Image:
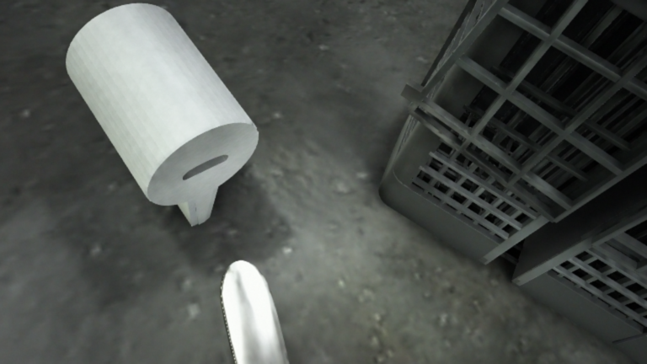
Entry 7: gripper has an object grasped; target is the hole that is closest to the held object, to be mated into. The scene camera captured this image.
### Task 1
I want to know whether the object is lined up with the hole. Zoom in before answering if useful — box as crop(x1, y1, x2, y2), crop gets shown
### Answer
crop(100, 80, 360, 340)
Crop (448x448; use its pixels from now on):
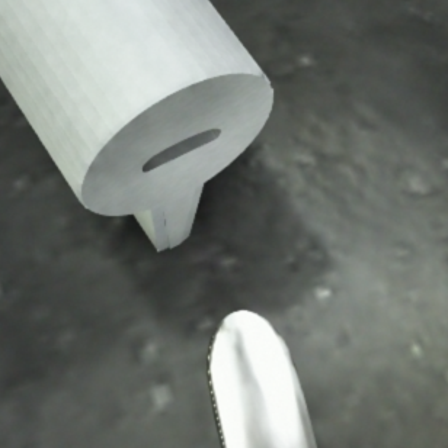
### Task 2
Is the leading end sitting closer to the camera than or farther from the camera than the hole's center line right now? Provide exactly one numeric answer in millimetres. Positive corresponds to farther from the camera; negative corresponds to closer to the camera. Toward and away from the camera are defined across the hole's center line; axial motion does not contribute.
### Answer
-4.9
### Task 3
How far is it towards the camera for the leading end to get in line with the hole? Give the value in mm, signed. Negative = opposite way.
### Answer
-4.9
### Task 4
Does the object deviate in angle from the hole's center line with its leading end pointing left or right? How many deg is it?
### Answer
19.0° right
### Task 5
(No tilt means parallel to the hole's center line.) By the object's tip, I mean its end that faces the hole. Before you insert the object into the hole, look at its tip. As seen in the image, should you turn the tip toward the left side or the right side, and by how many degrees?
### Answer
The left side, 19.0 degrees
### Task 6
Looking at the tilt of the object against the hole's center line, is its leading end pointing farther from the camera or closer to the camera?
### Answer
farther
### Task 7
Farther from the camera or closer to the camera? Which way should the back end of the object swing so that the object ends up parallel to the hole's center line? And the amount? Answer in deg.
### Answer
6.3° farther
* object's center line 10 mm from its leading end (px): (253, 380)
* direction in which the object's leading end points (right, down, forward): [-0.29, -0.86, 0.42]
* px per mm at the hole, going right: 6.4
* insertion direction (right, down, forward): [-0.59, -0.76, 0.27]
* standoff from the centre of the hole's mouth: 28.7 mm
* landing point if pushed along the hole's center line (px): (134, 161)
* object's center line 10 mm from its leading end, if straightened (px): (276, 370)
